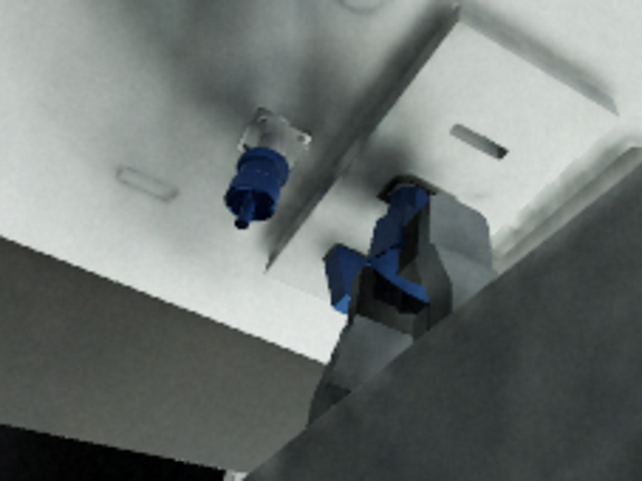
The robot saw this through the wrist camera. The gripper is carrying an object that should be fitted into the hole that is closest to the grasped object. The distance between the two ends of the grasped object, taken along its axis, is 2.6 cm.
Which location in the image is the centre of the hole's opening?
[421, 199]
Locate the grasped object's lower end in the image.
[421, 205]
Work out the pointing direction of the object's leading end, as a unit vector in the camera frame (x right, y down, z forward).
[0.14, -0.58, 0.80]
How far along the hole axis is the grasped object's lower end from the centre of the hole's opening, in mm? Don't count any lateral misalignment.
2 mm
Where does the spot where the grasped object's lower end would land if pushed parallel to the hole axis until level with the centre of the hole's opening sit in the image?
[421, 199]
